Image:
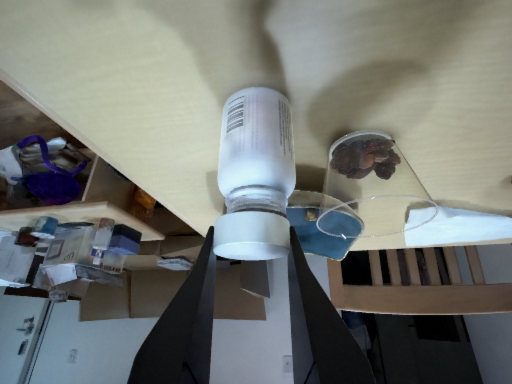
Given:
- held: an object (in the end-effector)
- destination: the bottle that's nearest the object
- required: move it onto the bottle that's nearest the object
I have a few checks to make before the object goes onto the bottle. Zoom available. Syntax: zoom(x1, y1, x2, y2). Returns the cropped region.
zoom(210, 180, 320, 290)
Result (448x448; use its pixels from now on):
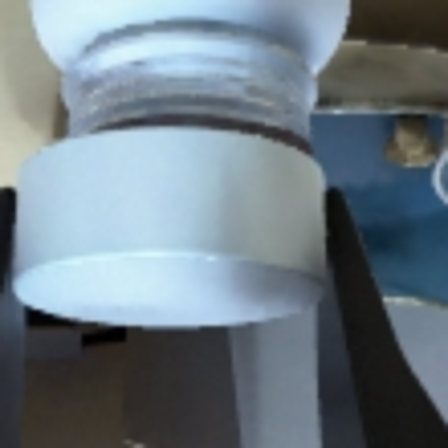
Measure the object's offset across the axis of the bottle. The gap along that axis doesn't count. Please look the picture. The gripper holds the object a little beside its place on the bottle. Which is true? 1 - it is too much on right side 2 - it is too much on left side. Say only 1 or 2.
2
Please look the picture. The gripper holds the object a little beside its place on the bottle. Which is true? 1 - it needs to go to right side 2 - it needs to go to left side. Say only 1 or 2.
1
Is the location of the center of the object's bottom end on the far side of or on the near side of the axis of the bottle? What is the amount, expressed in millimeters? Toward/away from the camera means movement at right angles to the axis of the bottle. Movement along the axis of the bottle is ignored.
near side, 2 mm
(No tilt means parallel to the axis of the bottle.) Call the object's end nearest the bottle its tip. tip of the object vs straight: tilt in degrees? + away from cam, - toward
-2°
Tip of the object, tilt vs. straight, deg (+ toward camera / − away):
2°
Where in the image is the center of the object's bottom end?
(170, 180)
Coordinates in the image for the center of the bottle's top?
(190, 167)
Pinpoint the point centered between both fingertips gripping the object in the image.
(176, 212)
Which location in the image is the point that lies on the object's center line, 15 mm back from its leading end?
(169, 282)
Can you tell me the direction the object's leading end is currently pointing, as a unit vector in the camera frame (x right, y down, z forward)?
[0.00, -0.91, 0.42]
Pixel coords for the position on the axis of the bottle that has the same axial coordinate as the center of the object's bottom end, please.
(190, 184)
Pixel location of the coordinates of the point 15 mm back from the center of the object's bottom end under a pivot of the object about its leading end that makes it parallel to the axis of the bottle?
(169, 281)
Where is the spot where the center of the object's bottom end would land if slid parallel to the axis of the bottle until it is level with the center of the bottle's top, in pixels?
(171, 163)
